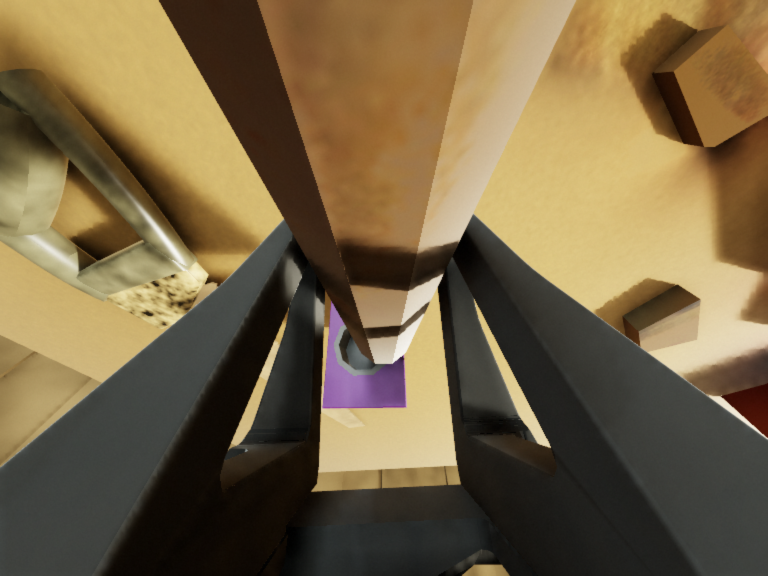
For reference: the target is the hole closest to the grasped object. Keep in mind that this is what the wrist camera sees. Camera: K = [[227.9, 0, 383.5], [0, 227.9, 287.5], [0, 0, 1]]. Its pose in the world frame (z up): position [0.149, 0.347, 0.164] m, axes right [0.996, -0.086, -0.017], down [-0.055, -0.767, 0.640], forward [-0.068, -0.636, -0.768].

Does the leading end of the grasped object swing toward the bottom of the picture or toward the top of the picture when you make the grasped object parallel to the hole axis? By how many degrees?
up, 1°

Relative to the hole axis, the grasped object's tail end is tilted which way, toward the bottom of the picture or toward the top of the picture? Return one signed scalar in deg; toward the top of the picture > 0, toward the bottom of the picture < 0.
1

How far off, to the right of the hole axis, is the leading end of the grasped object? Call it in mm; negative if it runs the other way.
16

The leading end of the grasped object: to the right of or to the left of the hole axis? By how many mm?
right, 16 mm

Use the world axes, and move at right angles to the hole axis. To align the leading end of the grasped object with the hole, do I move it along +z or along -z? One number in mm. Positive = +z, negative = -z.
1

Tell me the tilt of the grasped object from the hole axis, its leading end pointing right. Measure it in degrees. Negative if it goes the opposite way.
-5

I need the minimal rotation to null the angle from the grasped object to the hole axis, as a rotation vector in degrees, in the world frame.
[1, -2, 4]

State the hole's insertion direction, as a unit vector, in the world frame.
[0.00, -0.90, -0.44]

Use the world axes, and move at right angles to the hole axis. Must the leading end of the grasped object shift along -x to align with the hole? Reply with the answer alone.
yes

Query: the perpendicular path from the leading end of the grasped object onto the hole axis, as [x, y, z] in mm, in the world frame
[-16.2, -0.4, 0.8]
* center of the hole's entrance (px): [363, 344]
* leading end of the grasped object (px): [383, 337]
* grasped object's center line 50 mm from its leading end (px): [382, 314]

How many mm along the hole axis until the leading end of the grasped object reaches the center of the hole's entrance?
Unclear from nearly end-on: about 4 to 23 mm. A look from the side would help.
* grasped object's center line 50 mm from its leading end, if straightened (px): [374, 316]
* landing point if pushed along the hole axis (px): [385, 342]
